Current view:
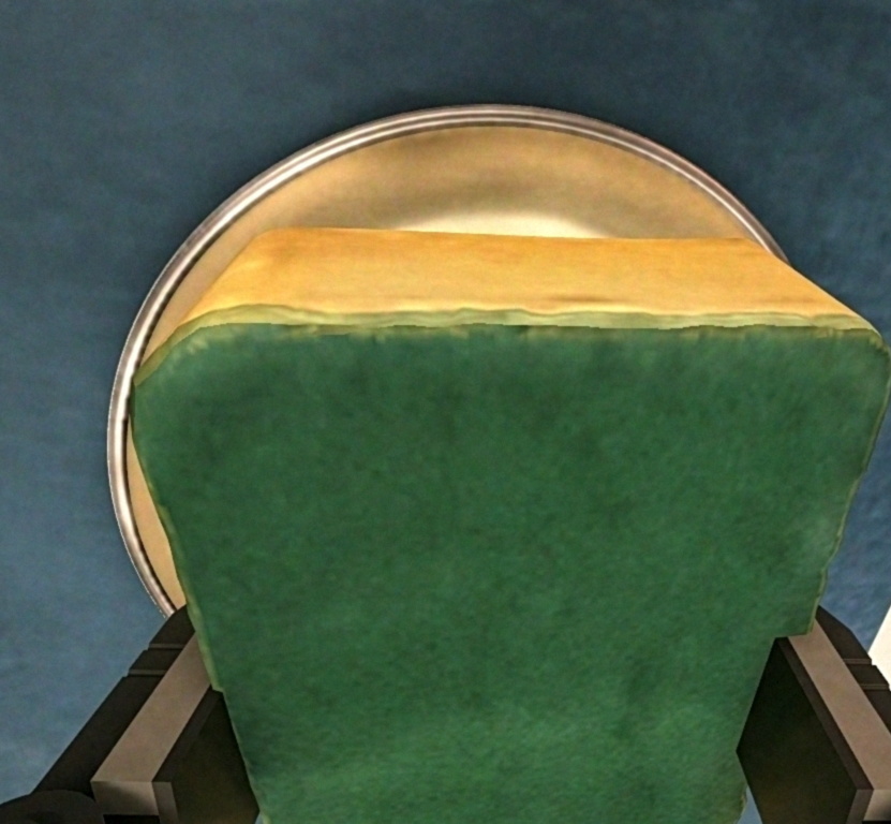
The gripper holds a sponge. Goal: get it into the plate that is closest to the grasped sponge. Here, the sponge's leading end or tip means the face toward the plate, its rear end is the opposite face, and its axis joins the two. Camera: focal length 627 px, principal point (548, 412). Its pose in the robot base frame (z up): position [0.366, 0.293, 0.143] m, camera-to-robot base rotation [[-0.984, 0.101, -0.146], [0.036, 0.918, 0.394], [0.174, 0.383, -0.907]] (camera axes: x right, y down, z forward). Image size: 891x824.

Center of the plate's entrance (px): (505, 497)
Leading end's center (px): (506, 569)
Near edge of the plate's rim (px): (432, 128)
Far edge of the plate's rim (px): (551, 733)
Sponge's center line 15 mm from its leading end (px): (520, 644)
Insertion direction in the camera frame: [-0.17, -0.38, 0.91]
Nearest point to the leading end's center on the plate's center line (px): (521, 571)
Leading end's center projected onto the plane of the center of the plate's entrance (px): (493, 495)
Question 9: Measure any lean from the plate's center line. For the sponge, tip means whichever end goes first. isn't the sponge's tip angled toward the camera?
yes
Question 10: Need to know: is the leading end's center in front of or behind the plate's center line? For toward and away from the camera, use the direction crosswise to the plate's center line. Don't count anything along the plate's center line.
In front
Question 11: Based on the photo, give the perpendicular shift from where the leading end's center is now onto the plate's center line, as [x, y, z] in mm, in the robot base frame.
[-2.3, 0.8, 0.0]
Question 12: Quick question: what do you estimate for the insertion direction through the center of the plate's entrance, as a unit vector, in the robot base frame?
[0.00, 0.00, -1.00]
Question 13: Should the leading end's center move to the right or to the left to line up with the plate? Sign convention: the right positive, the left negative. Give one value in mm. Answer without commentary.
2.2
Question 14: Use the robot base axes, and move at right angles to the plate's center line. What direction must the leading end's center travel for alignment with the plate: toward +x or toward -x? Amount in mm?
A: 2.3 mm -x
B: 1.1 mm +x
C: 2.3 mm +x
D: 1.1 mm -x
A
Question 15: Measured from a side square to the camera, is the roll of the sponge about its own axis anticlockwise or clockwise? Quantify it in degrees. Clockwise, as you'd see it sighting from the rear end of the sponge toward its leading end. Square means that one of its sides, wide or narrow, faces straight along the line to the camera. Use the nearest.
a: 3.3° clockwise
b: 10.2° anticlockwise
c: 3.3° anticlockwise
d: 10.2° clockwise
d
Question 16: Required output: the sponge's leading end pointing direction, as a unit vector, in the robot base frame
[0.01, -0.12, -0.99]
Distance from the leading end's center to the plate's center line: 2.5 mm
